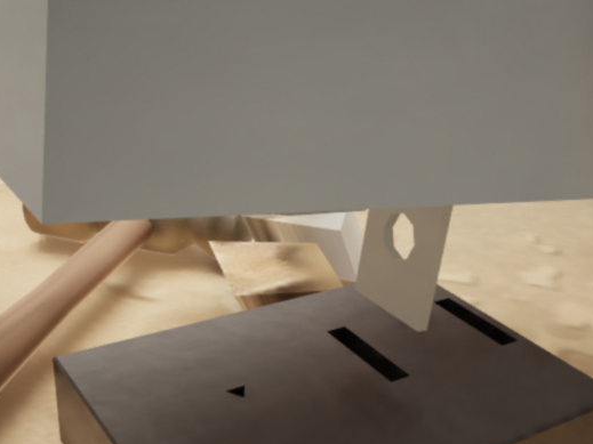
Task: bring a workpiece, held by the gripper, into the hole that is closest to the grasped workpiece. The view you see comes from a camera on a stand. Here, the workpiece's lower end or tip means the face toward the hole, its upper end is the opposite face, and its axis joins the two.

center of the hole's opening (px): (366, 352)
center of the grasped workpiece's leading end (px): (389, 309)
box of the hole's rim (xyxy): [326, 326, 410, 382]
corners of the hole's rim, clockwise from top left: (326, 331), (344, 326), (410, 375), (391, 382)
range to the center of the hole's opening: 21.1 cm
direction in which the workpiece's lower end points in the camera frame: [-0.15, 0.93, 0.34]
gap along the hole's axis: 16.3 mm
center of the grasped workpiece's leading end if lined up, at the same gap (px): (371, 293)
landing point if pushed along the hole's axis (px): (383, 370)
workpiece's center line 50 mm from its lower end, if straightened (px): (410, 91)
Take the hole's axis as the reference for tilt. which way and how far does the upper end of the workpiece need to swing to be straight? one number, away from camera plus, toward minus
-6°
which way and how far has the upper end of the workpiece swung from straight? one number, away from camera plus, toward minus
+6°
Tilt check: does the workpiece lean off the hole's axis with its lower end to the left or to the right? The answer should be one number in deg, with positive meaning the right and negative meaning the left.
-4
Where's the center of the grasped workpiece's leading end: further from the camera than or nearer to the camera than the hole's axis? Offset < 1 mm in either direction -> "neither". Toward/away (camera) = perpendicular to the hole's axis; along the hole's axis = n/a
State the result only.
nearer
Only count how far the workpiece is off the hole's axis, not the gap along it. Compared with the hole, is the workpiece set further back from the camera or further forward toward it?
Further forward
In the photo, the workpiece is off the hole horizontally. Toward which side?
The right side
